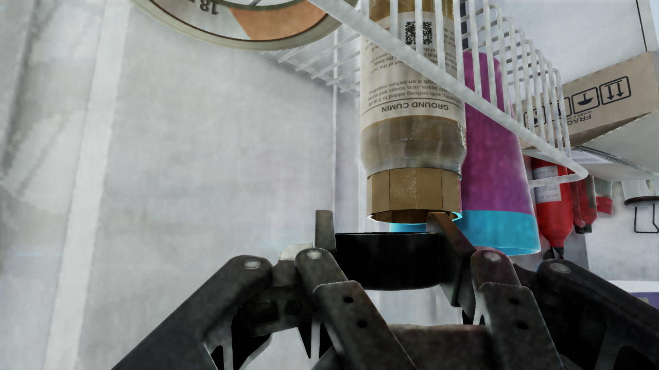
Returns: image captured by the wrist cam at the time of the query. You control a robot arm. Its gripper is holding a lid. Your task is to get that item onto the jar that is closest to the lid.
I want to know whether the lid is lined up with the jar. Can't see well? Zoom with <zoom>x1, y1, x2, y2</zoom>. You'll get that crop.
<zoom>250, 80, 540, 370</zoom>
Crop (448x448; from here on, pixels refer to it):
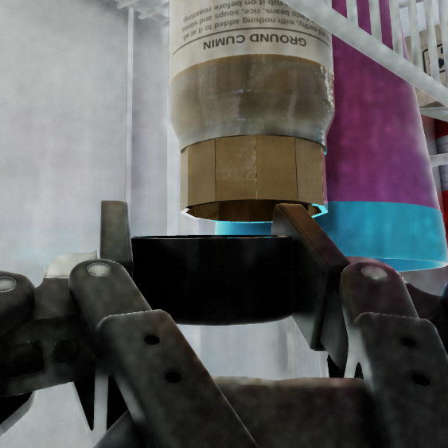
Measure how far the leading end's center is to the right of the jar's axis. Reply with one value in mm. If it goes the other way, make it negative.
-12.5
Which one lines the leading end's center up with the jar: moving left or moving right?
right
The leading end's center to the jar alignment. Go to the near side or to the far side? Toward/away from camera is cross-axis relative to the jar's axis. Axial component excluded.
far side
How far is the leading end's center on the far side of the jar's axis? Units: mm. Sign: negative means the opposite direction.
-2.8
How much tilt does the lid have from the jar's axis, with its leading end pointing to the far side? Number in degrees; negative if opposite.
-8
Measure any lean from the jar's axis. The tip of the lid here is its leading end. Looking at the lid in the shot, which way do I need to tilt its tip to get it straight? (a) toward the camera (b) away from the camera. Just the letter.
b
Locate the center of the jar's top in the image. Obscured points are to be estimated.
x=253, y=213
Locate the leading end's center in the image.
x=205, y=236
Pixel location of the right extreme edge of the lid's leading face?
x=292, y=235
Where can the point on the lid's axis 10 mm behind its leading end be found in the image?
x=206, y=275
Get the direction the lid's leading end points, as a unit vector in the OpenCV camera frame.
[-0.01, -0.99, 0.10]
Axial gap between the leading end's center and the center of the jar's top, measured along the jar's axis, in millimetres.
6.6 mm
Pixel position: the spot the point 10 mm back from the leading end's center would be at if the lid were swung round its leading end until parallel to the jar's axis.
x=205, y=275
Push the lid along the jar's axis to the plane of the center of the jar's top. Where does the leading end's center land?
x=205, y=211
